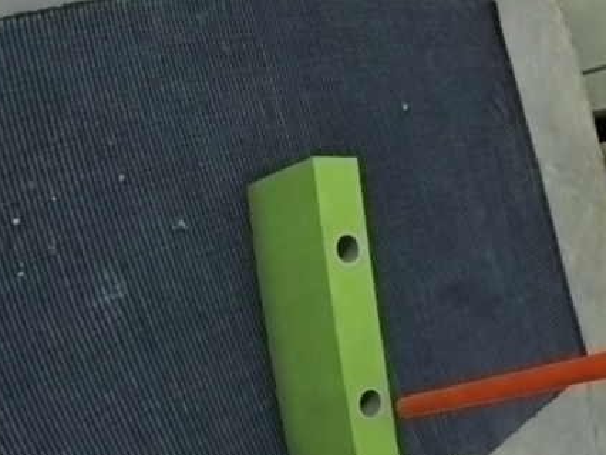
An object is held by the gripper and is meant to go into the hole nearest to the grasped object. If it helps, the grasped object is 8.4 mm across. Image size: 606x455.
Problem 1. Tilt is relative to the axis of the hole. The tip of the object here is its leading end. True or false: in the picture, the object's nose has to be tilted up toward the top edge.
True
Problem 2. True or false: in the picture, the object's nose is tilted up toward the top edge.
False
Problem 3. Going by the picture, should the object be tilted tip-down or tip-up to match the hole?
tip-up
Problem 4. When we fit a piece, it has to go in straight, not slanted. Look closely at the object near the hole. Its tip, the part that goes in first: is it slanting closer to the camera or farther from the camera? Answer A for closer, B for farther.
B
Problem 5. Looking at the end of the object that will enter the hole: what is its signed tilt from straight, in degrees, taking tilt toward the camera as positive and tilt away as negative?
-4°
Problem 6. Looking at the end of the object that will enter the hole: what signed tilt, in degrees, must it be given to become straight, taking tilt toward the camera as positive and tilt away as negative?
4°
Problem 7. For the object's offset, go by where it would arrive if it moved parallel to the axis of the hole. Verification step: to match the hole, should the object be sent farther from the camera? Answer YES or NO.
NO
